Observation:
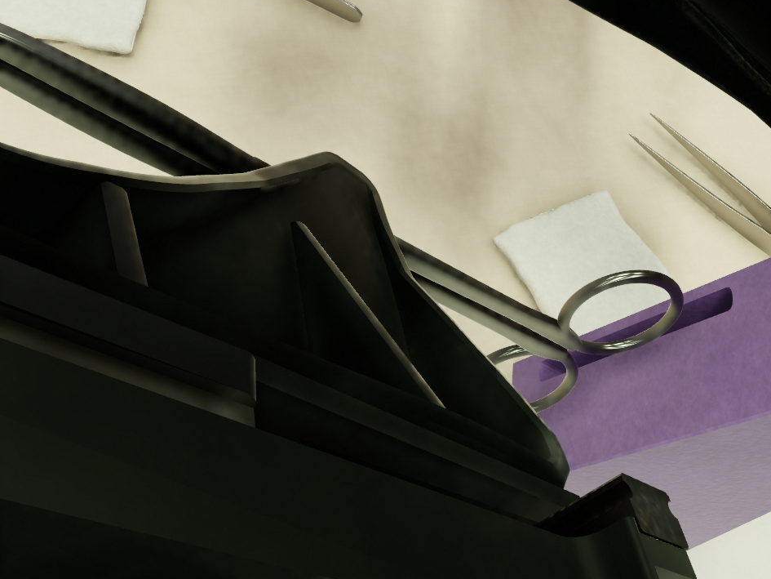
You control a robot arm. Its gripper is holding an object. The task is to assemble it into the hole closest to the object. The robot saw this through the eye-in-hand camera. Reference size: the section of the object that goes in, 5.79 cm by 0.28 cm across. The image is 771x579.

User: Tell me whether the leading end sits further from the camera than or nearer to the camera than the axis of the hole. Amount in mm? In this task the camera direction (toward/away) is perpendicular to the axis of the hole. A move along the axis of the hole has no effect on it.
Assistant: Nearer, 7 mm
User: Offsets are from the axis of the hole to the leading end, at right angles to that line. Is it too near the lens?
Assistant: Yes
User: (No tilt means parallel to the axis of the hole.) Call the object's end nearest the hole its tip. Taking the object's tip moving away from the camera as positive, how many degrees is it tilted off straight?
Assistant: 9.6°
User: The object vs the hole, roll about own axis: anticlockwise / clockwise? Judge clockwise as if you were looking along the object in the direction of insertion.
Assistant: Anticlockwise
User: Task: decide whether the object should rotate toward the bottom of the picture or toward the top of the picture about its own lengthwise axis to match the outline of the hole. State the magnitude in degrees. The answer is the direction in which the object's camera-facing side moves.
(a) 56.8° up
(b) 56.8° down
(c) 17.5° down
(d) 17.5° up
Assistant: c
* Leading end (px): (605, 368)
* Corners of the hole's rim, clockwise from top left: (539, 362), (731, 285), (733, 308), (538, 383)
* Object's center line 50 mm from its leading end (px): (468, 297)
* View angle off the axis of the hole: 47.7°
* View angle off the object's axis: 38.3°
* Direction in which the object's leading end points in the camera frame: [0.69, 0.36, 0.63]
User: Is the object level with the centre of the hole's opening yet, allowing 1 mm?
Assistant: No
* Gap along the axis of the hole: 8 mm
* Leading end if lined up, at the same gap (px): (606, 326)
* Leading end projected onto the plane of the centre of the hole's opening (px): (625, 379)
